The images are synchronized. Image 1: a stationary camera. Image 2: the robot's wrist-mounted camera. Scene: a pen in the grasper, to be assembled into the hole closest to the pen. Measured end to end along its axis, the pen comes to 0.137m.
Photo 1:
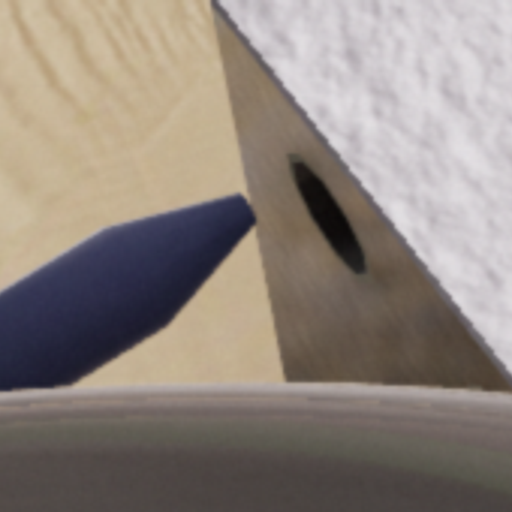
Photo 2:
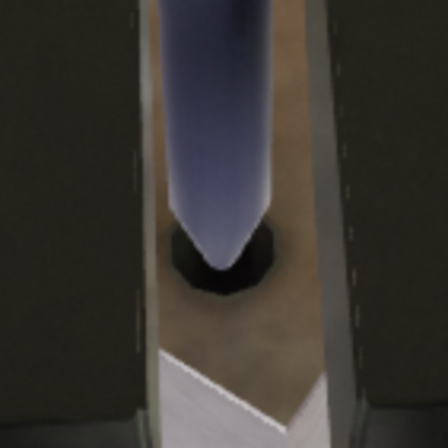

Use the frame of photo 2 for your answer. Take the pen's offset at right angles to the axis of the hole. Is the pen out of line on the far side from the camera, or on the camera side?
On the camera side, 5 mm.
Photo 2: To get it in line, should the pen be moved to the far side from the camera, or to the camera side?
To the far side from the camera, 5 mm.
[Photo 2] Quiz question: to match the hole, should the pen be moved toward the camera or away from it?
Away from it
